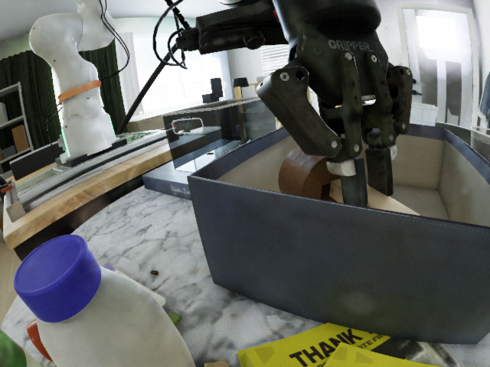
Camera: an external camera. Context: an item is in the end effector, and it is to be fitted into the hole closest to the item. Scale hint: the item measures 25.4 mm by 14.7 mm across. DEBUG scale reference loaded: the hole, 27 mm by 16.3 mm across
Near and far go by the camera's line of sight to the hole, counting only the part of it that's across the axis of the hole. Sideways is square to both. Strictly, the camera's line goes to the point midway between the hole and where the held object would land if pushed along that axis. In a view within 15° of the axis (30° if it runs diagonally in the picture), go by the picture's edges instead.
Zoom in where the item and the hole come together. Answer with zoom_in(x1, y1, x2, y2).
zoom_in(290, 130, 390, 230)
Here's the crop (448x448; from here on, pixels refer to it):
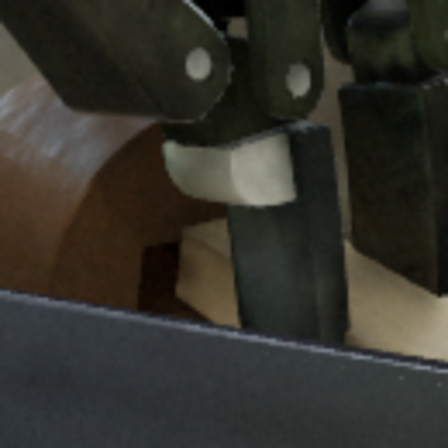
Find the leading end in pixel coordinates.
[228, 249]
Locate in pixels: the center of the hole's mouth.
[193, 274]
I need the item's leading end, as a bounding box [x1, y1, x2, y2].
[174, 203, 278, 296]
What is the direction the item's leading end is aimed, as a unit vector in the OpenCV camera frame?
[-0.30, -0.37, 0.88]
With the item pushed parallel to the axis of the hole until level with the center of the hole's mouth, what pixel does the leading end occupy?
[217, 242]
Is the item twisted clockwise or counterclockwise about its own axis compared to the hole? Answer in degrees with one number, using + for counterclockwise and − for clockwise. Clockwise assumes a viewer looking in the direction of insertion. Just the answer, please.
+3
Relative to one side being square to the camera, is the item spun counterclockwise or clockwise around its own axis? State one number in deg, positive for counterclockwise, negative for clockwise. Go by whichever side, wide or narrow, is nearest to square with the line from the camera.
+34
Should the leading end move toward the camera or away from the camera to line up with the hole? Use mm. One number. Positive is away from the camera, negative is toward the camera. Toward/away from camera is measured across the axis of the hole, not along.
-1.2
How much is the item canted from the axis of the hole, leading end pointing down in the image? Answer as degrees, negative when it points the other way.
0
